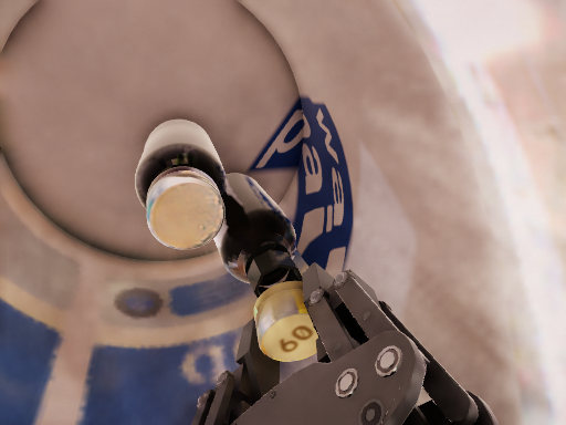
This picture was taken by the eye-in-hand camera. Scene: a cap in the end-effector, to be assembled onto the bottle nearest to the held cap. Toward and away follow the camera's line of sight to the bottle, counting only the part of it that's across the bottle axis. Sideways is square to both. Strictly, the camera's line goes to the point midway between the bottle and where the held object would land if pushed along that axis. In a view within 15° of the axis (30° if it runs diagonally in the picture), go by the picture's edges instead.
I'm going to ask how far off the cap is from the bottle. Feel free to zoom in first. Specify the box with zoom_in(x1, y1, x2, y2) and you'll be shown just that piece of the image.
zoom_in(210, 230, 340, 360)
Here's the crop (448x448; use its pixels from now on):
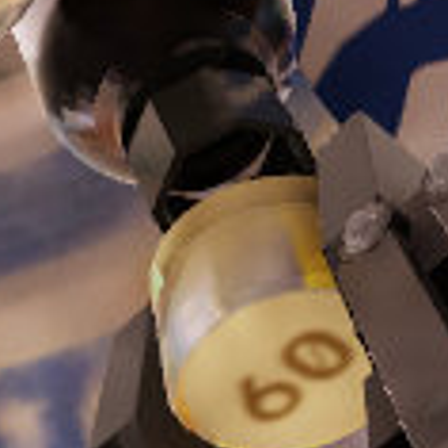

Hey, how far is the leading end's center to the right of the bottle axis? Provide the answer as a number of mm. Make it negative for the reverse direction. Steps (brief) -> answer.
Leading end at (270, 263), bottle at (239, 196)
Gap along the axis ≈ 13.8 mm
Pushed straight on, it lands at (234, 197)
Its miss has a component of 4.8 px to the left
Scale that way ≈ 8.03 px/mm
Offset = 4.8 / 8.03 = 0.6 mm
Answer: -0.6

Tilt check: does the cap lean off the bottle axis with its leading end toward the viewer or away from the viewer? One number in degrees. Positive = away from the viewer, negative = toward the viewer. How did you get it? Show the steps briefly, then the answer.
Leading end at (270, 263)
10 mm back along its center line: (284, 328)
If it were straight, that would be at (300, 318)
The difference has a component of 1.9 px away from the viewer
At about 6.86 px/mm, that's 1.9 / 6.86 = 0.3 mm
Its back end leans asin(0.3 / 10) = 2° that way, so its leading end points toward the viewer
Answer: -2

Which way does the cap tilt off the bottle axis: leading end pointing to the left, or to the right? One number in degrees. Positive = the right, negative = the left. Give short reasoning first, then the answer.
Leading end at (270, 263)
10 mm back along its center line: (284, 328)
If it were straight, that would be at (300, 318)
The difference has a component of 18.8 px to the left
At about 9.26 px/mm, that's 18.8 / 9.26 = 2.0 mm
Its back end leans asin(2.0 / 10) = 12° that way, so its leading end points to the right
Answer: 12

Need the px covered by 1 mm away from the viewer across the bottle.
6.4

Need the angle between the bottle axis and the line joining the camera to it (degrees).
38

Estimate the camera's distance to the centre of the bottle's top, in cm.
16.1 cm

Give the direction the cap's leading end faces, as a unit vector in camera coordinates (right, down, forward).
[-0.14, -0.49, 0.86]
